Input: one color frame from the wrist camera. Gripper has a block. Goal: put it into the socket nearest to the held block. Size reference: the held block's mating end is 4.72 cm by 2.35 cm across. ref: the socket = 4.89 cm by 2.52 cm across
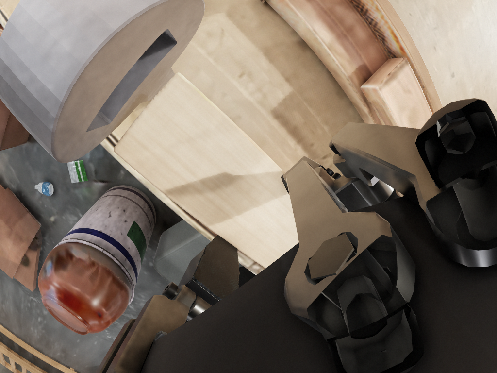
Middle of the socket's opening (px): (132, 81)
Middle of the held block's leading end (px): (147, 111)
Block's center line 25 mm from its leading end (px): (183, 143)
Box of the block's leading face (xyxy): [111, 70, 180, 150]
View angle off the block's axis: 80 deg
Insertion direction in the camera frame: [-0.70, -0.62, -0.36]
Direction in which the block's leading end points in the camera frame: [-0.70, -0.62, -0.35]
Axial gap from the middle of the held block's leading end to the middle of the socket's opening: 9.8 mm
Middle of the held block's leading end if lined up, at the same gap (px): (148, 96)
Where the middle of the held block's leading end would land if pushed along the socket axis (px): (133, 98)
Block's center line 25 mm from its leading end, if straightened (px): (183, 143)
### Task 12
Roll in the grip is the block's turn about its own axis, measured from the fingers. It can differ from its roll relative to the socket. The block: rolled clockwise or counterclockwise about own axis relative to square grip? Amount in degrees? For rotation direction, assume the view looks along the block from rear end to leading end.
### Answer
8 deg clockwise
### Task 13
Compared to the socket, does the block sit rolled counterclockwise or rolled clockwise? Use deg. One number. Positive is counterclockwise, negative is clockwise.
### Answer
-7
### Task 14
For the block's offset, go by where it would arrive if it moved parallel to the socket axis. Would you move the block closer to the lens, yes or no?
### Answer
Yes
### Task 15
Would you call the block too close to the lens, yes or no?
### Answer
No
